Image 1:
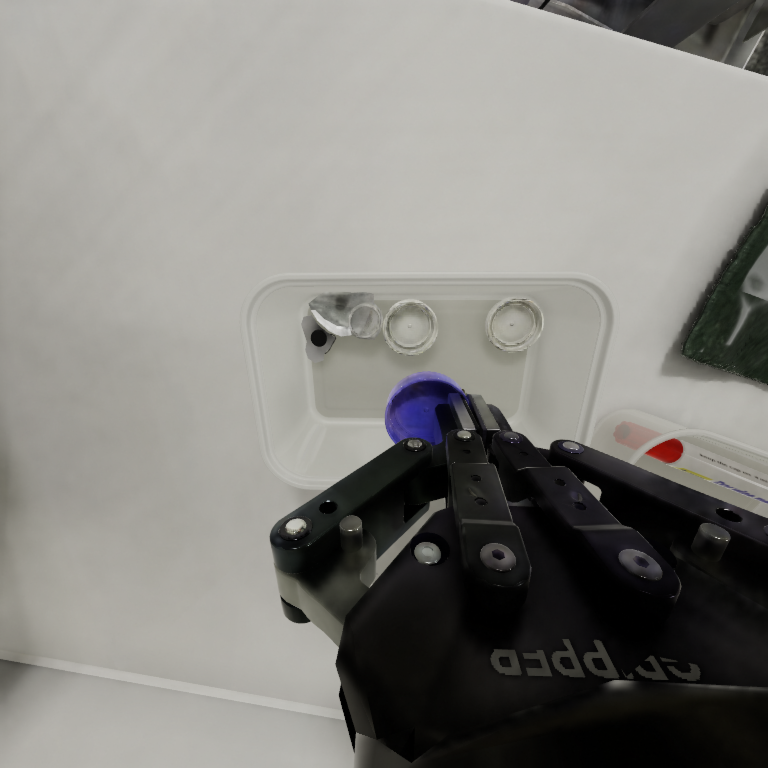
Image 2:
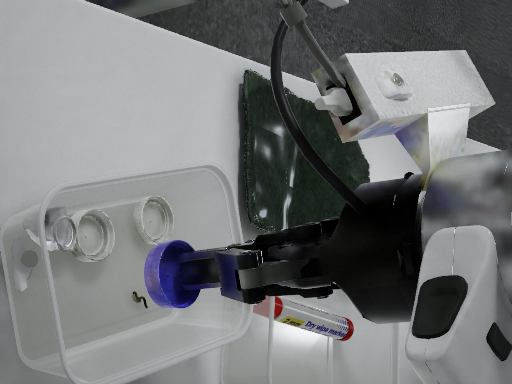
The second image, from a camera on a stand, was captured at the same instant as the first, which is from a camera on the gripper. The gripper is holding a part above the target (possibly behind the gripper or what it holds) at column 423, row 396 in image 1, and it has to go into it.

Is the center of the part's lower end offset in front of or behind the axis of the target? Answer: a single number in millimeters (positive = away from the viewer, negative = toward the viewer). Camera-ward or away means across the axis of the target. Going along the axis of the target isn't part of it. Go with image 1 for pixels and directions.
5

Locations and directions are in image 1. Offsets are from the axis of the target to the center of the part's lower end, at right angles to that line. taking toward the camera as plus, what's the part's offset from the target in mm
-5 mm

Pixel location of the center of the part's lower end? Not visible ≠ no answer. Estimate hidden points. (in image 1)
(426, 408)

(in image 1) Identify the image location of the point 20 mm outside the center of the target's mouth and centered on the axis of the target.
(426, 414)

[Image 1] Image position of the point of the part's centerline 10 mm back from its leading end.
(427, 418)

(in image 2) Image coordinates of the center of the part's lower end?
(166, 275)

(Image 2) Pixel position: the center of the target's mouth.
(158, 267)

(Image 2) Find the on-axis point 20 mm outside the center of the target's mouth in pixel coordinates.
(184, 264)

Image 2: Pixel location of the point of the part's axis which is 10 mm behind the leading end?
(179, 274)

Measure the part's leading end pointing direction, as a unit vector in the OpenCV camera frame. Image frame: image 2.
[-0.80, 0.12, 0.59]

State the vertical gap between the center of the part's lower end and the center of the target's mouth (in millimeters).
3 mm

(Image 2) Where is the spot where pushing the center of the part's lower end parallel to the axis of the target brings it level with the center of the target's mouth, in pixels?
(161, 275)

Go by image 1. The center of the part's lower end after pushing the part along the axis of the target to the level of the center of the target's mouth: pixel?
(425, 405)
